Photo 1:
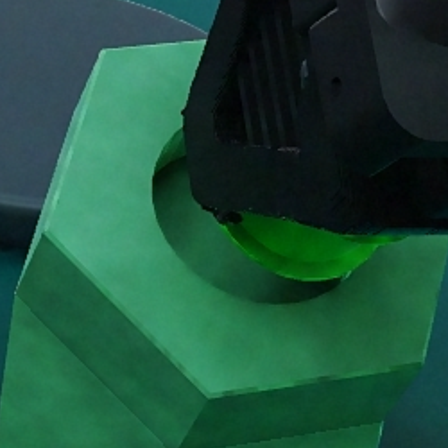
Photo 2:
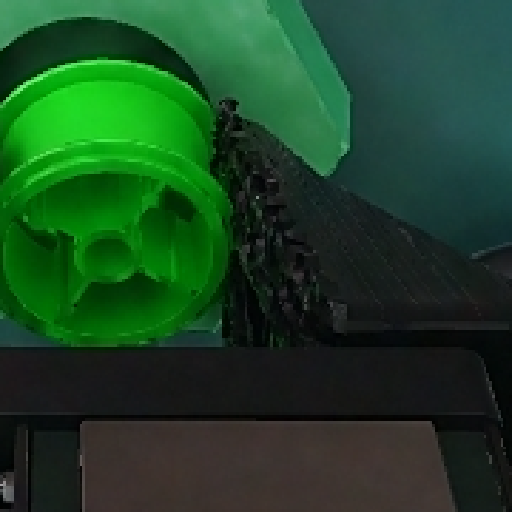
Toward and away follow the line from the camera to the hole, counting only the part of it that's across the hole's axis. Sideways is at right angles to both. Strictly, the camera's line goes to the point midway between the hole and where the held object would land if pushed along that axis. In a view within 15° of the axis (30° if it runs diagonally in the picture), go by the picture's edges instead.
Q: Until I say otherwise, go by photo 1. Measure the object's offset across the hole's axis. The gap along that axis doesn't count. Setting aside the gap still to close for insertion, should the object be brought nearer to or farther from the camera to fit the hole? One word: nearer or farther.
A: nearer
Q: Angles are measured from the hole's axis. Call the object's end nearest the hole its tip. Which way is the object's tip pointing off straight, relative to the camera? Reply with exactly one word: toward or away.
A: away
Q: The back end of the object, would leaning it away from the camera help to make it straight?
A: Yes
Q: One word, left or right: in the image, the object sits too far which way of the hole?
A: right
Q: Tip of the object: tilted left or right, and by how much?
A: Left by 15°
